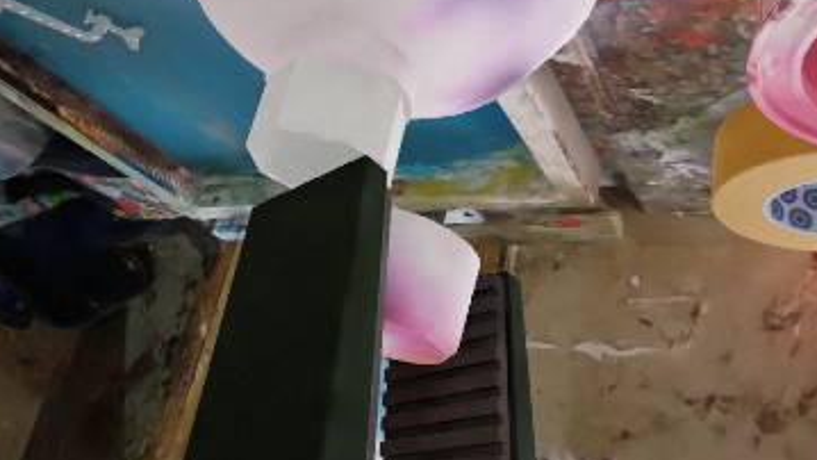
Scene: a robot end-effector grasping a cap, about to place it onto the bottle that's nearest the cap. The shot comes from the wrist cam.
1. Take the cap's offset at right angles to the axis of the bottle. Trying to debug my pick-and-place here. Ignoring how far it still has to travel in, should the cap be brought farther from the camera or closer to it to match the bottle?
Closer

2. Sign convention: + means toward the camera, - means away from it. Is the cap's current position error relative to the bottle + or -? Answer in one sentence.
The error is -.

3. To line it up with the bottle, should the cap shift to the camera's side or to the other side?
the camera's side

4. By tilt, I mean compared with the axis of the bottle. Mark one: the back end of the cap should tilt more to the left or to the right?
right

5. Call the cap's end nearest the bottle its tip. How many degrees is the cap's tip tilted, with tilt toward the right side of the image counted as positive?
5°

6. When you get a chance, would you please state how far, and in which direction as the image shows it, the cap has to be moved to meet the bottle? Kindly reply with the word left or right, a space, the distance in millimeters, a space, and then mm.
left 15.1 mm

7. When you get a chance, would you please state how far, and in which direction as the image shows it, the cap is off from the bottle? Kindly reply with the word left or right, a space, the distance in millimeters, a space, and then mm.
right 15.1 mm

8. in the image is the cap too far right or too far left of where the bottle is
too far right
